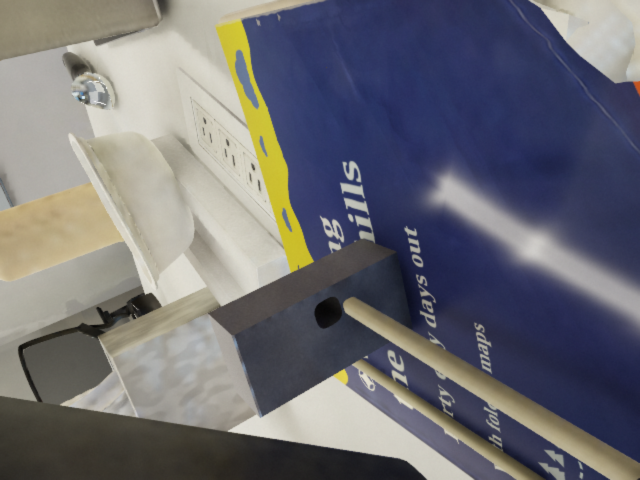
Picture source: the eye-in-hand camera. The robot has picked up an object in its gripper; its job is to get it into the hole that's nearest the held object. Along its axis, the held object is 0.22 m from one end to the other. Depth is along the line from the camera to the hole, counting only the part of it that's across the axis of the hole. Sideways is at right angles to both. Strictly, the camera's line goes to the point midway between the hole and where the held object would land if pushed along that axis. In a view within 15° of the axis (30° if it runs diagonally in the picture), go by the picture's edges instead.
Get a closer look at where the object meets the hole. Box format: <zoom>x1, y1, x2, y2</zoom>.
<zoom>280, 240, 420, 380</zoom>
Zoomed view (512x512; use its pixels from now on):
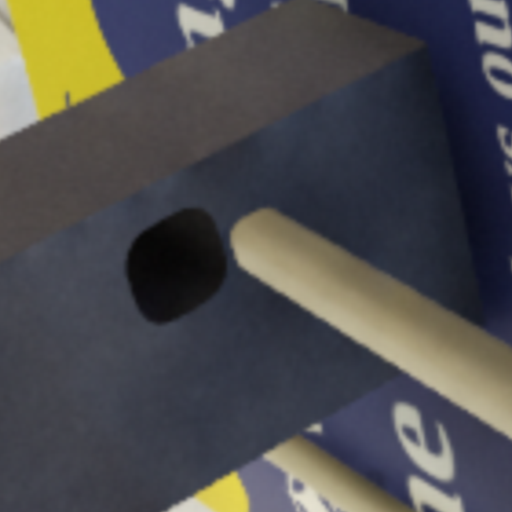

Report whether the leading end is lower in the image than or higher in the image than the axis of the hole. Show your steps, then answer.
Leading end at [258, 238], hole at [176, 265]
Gap along the axis ≈ 8.2 mm
Pushed straight in, it lands at [208, 210]
Its miss has a component of 63.8 px toward the top of the picture
Scale that way ≈ 11.03 px/mm
Offset = 63.8 / 11.03 = 5.8 mm
=> higher

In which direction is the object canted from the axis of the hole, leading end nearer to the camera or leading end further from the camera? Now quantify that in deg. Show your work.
If it were straight, the object would be seen about 39° from end-on
It's seen about 33° from end-on
Its tail end leans 39 - 33 = 6° nearer to the camera, so its leading end points further from the camera
=> 6° further

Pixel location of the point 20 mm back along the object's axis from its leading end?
[376, 310]

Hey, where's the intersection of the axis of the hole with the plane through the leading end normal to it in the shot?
[225, 295]

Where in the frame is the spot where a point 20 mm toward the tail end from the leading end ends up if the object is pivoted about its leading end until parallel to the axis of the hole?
[395, 315]
